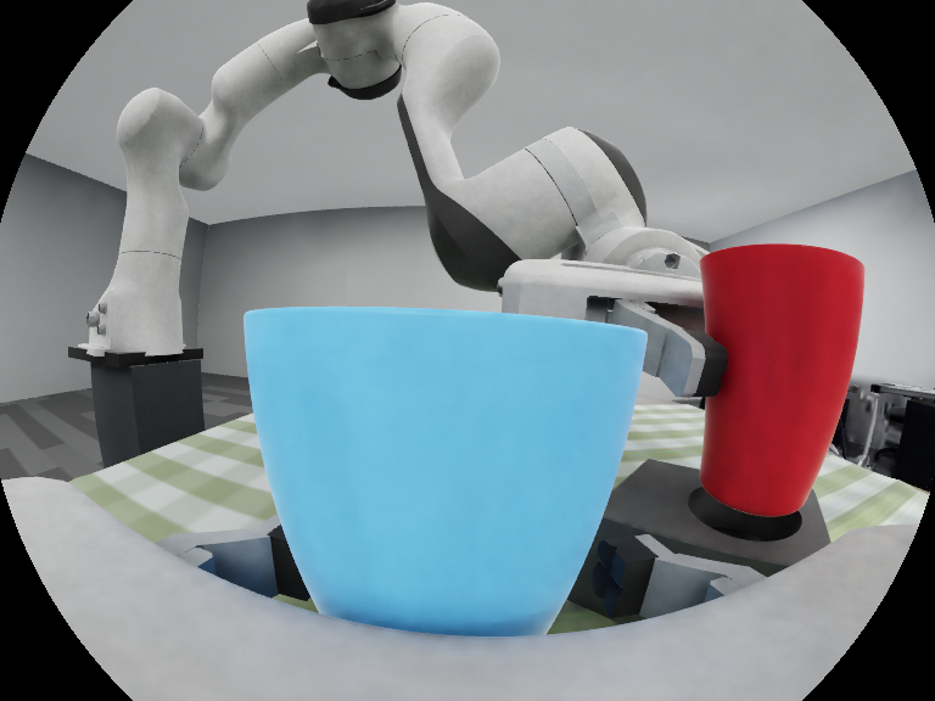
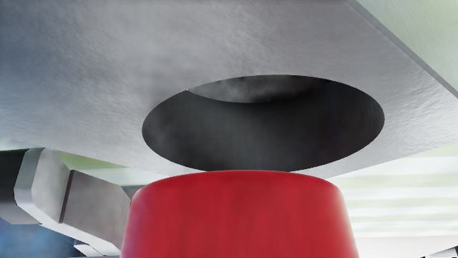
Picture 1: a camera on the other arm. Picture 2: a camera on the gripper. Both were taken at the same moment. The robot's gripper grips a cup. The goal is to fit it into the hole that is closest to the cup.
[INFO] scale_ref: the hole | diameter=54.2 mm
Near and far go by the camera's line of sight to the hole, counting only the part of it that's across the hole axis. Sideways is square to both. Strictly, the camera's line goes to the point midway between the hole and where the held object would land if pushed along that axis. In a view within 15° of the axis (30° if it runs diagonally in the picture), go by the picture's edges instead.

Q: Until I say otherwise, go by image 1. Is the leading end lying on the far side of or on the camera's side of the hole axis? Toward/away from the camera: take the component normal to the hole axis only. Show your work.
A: Image 1: leading end at [752, 488], hole at [745, 508]
Image 2: leading end at [237, 194], hole at [261, 138]
Let g be the gap along the axis, d the offset away from image 1's camera, and s the offset to the right in image 1
s ≈ 0.2 mm
In image 1 it looks 7.8 mm out along the axis: 0.92 g + 0.39 d = 7.8
In image 2 it looks -6.3 mm across the axis (right is positive): 0.8 d + 0.6 s = -6.3
Solving: g = 11.9 mm, d = -8.0 mm
=> camera's side
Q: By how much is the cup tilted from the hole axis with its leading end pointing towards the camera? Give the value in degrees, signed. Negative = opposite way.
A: -2
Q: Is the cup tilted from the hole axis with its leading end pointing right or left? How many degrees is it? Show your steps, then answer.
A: Leading end at [752, 488]
50 mm back along its center line: [779, 356]
If it were straight, that would be at [775, 355]
The difference has a component of 4.7 px right
At about 2.46 px/mm, that's 4.7 / 2.46 = 1.9 mm
Its rear end leans asin(1.9 / 50) = 2° that way, so its leading end points left
=> left, 2 degrees
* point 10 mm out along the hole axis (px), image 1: [752, 486]
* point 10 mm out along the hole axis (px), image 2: [263, 179]
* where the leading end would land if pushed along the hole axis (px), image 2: [235, 147]
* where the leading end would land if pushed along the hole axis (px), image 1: [743, 515]
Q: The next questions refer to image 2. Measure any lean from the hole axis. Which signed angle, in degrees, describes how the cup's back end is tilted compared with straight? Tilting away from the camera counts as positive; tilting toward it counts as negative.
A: +3°
